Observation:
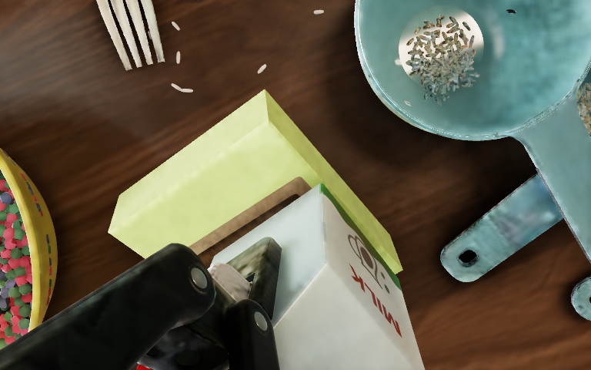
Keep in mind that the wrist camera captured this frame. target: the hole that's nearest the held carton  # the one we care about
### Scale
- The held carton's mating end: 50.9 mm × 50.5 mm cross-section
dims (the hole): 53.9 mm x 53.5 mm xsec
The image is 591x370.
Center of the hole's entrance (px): (280, 266)
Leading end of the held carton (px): (306, 267)
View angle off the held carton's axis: 31°
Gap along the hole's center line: 10 mm
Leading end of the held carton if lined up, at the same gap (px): (282, 285)
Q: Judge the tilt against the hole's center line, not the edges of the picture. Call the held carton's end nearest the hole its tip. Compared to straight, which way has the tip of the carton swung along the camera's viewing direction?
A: Away from the camera
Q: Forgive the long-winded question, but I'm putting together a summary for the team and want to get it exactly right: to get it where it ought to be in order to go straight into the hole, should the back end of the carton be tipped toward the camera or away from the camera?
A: Away
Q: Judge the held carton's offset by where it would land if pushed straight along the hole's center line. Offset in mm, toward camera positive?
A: 8 mm
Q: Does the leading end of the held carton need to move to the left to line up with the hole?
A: Yes
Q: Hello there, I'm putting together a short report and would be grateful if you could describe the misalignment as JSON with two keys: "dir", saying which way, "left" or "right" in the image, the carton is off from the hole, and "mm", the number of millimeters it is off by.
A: {"dir": "right", "mm": 10}
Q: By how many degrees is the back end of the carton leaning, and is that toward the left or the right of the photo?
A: 6°, toward the left.
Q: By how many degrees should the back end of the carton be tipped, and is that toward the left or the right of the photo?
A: 6°, toward the right.
